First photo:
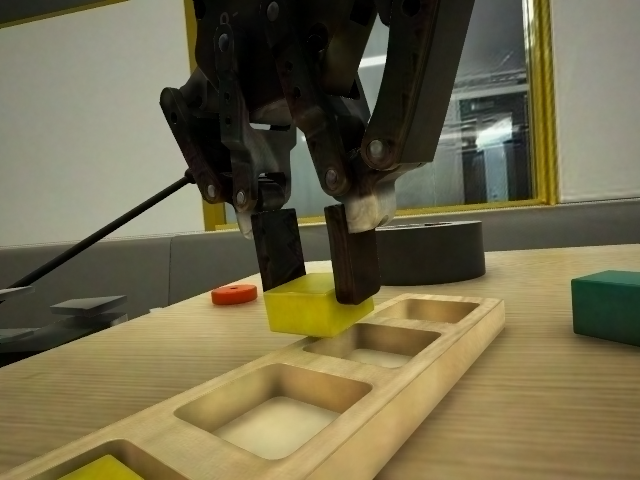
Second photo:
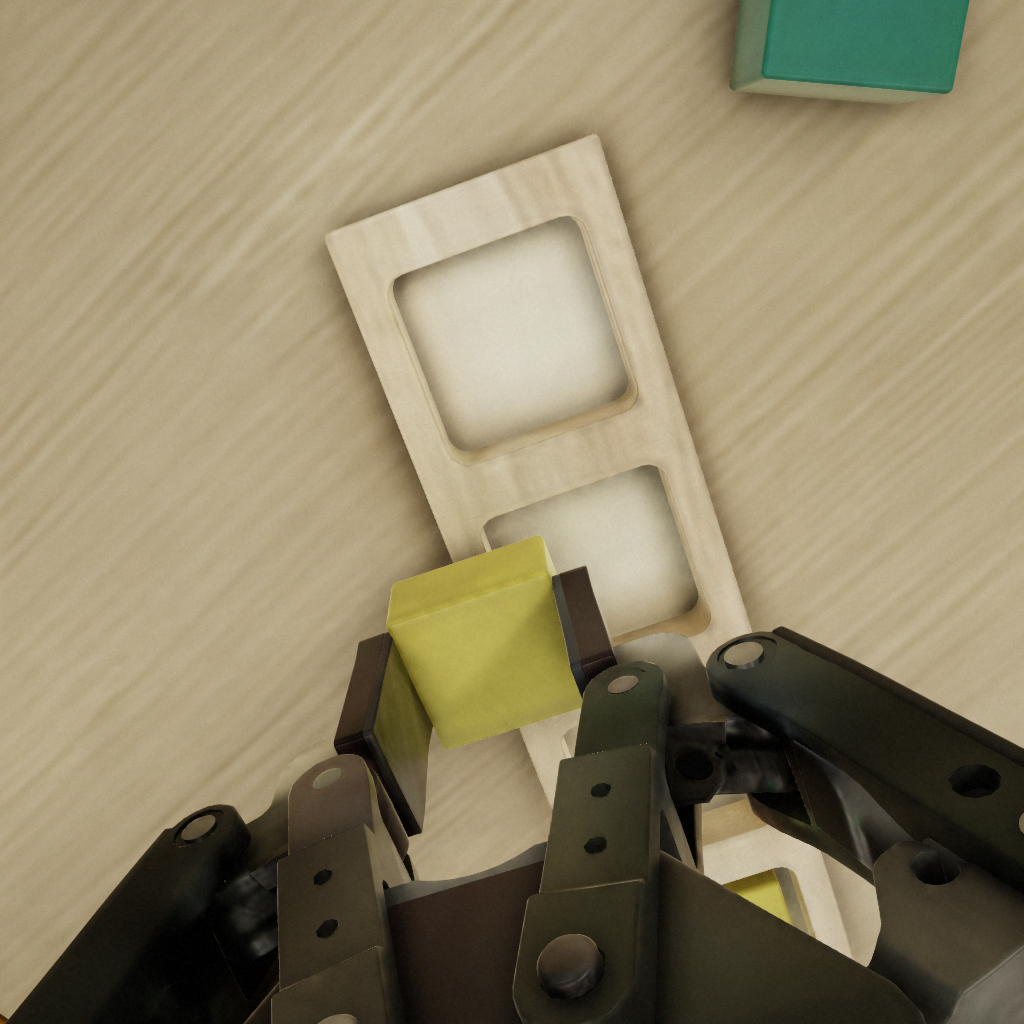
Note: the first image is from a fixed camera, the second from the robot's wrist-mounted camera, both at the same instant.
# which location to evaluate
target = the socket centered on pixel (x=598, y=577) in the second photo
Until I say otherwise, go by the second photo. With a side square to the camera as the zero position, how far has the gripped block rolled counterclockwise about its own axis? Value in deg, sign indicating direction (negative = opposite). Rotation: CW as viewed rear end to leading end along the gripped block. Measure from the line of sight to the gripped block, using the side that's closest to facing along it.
18
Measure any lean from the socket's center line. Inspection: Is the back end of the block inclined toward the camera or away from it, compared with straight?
The back end is inclined 6° away from the camera.
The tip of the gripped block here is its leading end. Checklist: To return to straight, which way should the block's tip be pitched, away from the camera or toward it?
The tip should be pitched 6° away from the camera.
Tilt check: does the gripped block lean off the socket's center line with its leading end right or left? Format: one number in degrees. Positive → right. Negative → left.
1
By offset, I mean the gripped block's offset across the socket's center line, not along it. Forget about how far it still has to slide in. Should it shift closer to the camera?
Yes
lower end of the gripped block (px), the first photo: (323, 321)
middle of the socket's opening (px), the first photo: (373, 340)
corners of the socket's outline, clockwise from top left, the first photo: (297, 349), (356, 321), (445, 332), (397, 369)
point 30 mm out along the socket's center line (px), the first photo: (367, 259)
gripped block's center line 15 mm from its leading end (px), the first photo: (316, 285)
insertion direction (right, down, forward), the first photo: [0.08, 1.00, 0.05]
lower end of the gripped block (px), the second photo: (492, 621)
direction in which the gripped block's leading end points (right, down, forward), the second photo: [-0.04, -0.41, 0.91]
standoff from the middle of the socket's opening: 5 mm
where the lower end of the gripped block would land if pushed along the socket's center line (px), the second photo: (491, 611)
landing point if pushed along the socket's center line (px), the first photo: (324, 333)
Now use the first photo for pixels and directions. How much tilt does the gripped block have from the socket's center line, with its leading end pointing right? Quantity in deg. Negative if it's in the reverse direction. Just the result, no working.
5
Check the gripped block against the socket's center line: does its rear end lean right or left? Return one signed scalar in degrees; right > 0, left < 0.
-5
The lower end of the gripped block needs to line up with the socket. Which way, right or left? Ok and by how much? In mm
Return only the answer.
right, 19 mm
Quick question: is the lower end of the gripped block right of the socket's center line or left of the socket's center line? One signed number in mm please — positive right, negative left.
-19
